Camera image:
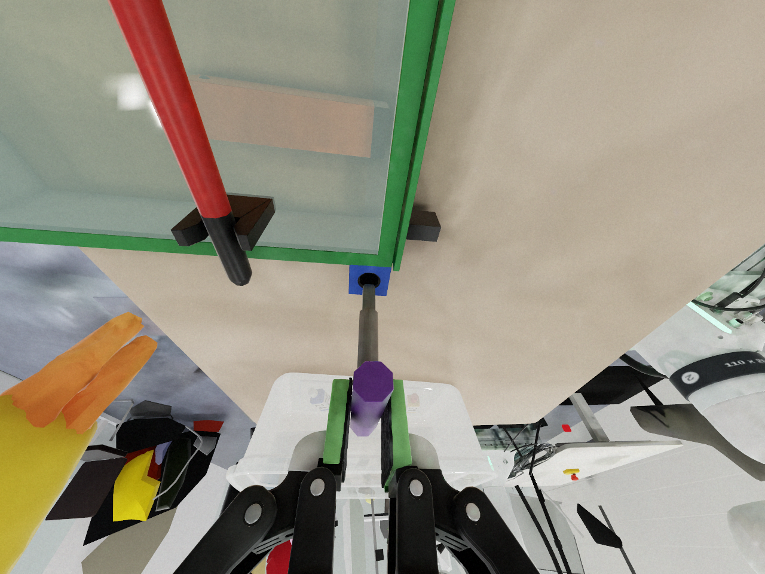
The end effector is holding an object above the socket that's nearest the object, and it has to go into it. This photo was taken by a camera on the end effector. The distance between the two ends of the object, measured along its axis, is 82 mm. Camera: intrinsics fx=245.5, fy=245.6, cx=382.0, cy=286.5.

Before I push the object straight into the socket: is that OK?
Not yet. Tilt the object's tail end 6 degrees toward the camera, pivoting on its leading end. Then slide it straight in.
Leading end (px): (368, 286)
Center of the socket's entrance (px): (369, 281)
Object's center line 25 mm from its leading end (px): (368, 318)
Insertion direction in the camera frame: [-0.03, -0.69, 0.72]
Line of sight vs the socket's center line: 42 degrees
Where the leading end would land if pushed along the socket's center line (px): (368, 279)
